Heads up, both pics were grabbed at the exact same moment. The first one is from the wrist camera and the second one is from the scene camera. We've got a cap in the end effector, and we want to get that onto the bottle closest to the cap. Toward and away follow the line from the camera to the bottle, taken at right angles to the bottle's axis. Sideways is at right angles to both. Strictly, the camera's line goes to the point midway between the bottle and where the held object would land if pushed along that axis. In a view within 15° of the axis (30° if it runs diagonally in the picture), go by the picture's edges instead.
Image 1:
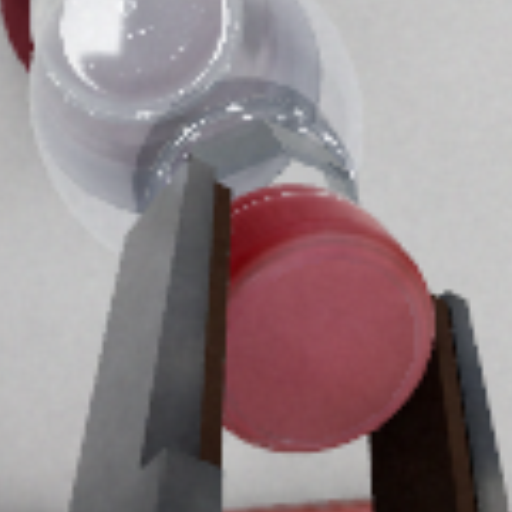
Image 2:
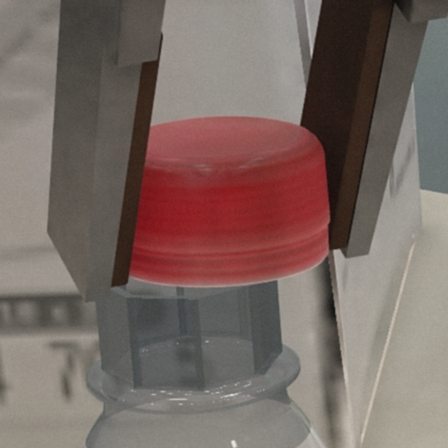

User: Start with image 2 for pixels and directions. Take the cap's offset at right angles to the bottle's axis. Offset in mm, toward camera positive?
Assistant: 3.8 mm

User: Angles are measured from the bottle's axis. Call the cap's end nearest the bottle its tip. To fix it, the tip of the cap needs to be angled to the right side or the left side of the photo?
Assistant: It needs to be angled to the right side.

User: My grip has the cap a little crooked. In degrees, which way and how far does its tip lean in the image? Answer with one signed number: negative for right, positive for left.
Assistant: 2°

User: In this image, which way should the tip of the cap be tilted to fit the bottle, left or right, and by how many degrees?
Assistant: Right, 2 degrees

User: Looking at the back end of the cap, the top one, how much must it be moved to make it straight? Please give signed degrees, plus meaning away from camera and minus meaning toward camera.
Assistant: -2°

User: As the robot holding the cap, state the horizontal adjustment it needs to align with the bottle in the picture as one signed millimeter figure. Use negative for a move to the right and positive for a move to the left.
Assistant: +5.4 mm

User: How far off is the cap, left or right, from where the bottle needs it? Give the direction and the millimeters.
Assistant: 5.4 mm right
